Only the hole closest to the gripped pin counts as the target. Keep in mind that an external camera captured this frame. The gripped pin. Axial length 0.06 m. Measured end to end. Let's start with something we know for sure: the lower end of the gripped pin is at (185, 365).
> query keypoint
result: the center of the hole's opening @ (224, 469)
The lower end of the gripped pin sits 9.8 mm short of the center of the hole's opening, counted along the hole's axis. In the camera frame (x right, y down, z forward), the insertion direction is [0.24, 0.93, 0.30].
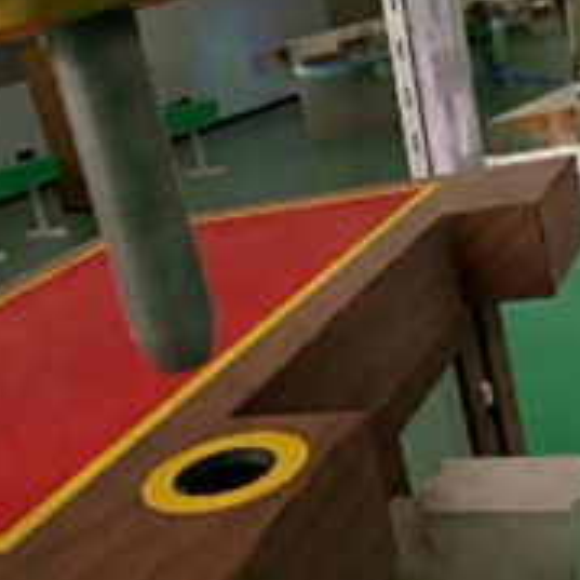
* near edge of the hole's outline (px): (230, 488)
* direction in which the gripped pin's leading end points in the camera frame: [0.23, 0.93, 0.28]
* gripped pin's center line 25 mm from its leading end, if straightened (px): (80, 2)
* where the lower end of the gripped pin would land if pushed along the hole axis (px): (220, 488)
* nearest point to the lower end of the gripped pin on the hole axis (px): (190, 351)
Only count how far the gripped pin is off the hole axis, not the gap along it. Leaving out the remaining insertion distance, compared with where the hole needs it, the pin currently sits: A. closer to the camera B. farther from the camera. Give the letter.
A
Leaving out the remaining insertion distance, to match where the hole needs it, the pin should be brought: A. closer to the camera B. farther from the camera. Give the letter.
B
